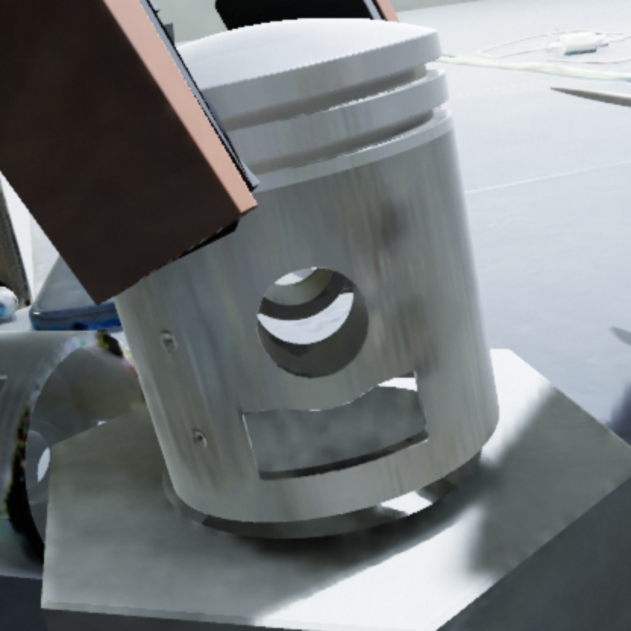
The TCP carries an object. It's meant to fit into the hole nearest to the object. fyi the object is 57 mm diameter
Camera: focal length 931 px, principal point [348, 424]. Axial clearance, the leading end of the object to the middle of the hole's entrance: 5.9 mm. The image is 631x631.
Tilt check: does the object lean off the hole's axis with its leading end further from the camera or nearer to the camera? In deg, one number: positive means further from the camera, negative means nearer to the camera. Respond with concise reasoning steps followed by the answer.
If it were straight, the object would be seen about 64° from end-on
It's seen about 67° from end-on
Its tail end leans 67 - 64 = 3° further from the camera, so its leading end points nearer to the camera
Final answer: -3
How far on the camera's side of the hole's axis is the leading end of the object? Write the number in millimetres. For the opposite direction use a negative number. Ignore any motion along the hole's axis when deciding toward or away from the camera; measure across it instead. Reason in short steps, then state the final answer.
Leading end at [334, 436], hole at [321, 450]
Gap along the axis ≈ 5.9 mm
Pushed straight in, it lands at [338, 466]
Its miss has a component of 18.6 px nearer to the camera
Scale that way ≈ 2.59 px/mm
Offset = 18.6 / 2.59 = 7.2 mm
Final answer: 7.2
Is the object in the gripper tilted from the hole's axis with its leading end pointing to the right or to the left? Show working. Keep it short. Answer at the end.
Leading end at [334, 436]
50 mm back along its center line: [264, 142]
If it were straight, that would be at [294, 139]
The difference has a component of 30.6 px to the left
At about 6.65 px/mm, that's 30.6 / 6.65 = 4.6 mm
Its tail end leans asin(4.6 / 50) = 5° that way, so its leading end points to the right
Final answer: right
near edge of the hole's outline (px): [332, 535]
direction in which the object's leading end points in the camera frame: [0.21, 0.90, 0.38]
